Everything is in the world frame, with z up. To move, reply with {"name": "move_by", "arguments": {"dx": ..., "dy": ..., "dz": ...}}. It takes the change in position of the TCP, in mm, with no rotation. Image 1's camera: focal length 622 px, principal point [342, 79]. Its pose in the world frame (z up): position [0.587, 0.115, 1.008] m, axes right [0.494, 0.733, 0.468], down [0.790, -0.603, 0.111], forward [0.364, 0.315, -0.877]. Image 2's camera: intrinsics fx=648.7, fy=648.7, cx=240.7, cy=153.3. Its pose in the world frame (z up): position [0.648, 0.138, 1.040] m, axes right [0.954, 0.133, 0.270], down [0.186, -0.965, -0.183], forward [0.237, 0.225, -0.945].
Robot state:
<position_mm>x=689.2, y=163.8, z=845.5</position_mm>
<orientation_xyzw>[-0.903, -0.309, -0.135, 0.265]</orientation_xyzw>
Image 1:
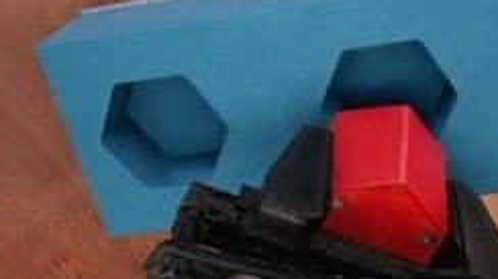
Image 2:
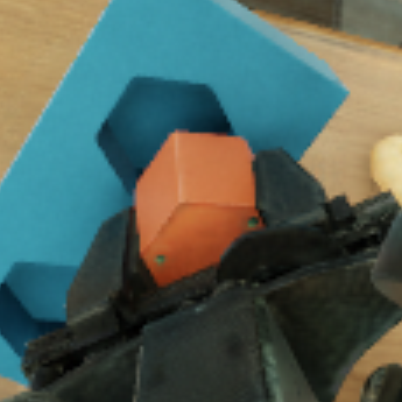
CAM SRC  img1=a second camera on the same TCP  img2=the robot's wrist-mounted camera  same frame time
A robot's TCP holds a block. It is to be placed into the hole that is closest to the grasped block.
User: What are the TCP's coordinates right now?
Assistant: x=689.2, y=163.8, z=845.5

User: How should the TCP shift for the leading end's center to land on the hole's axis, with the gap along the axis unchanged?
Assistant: {"name": "move_by", "arguments": {"dx": -14.1, "dy": 9.4, "dz": 5.6}}
